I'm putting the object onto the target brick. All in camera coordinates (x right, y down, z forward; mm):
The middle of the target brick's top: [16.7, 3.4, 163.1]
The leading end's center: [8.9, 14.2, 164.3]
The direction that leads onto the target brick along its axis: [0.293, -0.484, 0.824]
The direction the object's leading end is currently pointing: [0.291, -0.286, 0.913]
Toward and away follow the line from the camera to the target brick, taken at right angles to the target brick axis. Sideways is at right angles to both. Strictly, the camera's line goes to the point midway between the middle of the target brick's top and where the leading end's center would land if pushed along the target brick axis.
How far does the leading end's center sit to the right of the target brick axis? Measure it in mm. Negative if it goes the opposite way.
-2.9
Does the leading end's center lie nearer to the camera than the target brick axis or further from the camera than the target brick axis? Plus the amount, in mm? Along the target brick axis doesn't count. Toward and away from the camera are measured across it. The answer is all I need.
11.3 mm further
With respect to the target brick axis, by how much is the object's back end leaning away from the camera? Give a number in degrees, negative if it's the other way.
-12
